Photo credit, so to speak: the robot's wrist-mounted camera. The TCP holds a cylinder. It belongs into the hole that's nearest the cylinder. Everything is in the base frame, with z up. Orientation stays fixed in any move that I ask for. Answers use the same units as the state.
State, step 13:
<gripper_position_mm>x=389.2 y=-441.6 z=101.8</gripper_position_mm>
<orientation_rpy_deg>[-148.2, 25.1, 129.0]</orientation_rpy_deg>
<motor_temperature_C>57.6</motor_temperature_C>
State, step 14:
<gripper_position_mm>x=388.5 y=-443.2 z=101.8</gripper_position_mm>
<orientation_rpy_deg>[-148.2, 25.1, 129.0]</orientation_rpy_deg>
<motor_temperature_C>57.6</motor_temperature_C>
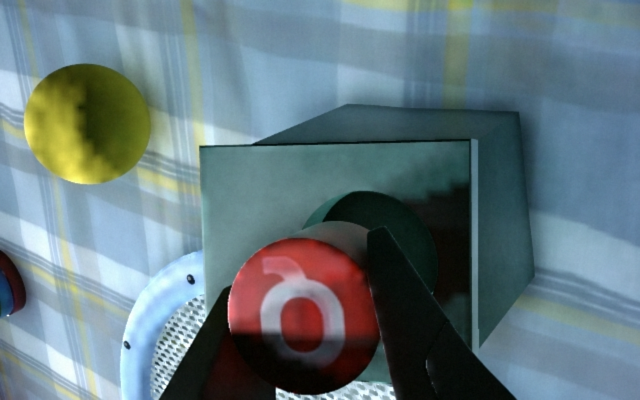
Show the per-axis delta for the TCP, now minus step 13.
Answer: x=-0.7 y=-1.6 z=0.0
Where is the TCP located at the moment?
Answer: x=388.5 y=-443.2 z=101.8
